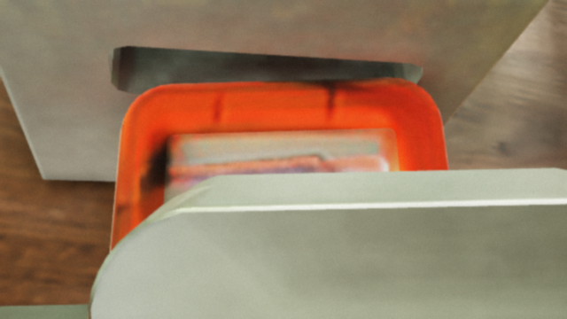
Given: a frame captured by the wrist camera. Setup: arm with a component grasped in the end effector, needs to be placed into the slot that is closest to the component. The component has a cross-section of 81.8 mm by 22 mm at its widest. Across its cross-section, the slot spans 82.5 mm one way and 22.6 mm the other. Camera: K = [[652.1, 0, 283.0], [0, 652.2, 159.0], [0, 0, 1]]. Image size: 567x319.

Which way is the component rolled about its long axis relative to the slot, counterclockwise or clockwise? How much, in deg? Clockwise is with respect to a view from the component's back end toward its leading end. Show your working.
Across its leading end, its midline runs from [155, 97] to [405, 90]
Matched to the slot, that would run from [153, 85] to [400, 101]
So it's rolled about 11° counterclockwise
Answer: 11 deg counterclockwise
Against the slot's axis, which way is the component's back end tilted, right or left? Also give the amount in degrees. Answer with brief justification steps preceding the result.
Leading end at [280, 94]
20 mm back along its center line: [282, 161]
If it were straight, that would be at [283, 161]
The difference has a component of 1.5 px left
At about 3.88 px/mm, that's 1.5 / 3.88 = 0.4 mm
Its back end leans asin(0.4 / 20) = 1° that way, so its leading end points right
Answer: 1 deg left
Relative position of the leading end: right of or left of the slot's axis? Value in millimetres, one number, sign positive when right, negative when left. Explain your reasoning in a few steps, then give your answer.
Leading end at [280, 94], slot at [268, 78]
Gap along the axis ≈ 2.9 mm
Pushed straight in, it lands at [280, 84]
Its miss has a component of 11.6 px right
Scale that way ≈ 3.71 px/mm
Offset = 11.6 / 3.71 = 3.1 mm
Answer: 3.1
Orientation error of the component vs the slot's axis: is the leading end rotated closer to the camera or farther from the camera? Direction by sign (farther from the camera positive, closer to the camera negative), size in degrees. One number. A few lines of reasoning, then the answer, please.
Leading end at [280, 94]
20 mm back along its center line: [282, 161]
If it were straight, that would be at [283, 161]
The difference has a component of 0.4 px farther from the camera
At about 1.61 px/mm, that's 0.4 / 1.61 = 0.2 mm
Its back end leans asin(0.2 / 20) = 1° that way, so its leading end points closer to the camera
Answer: -1
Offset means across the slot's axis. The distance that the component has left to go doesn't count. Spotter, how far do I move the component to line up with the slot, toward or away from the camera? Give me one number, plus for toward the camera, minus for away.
+3.3 mm
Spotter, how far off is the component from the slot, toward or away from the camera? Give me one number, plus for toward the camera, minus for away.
-3.3 mm
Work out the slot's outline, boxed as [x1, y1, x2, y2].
[106, 44, 429, 106]
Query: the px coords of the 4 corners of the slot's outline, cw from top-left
[106, 44], [429, 64], [401, 106], [112, 92]
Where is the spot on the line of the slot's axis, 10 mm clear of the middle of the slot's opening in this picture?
[269, 111]
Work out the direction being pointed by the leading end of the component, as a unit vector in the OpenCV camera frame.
[-0.02, -0.91, 0.41]
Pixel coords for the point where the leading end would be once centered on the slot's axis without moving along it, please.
[268, 88]
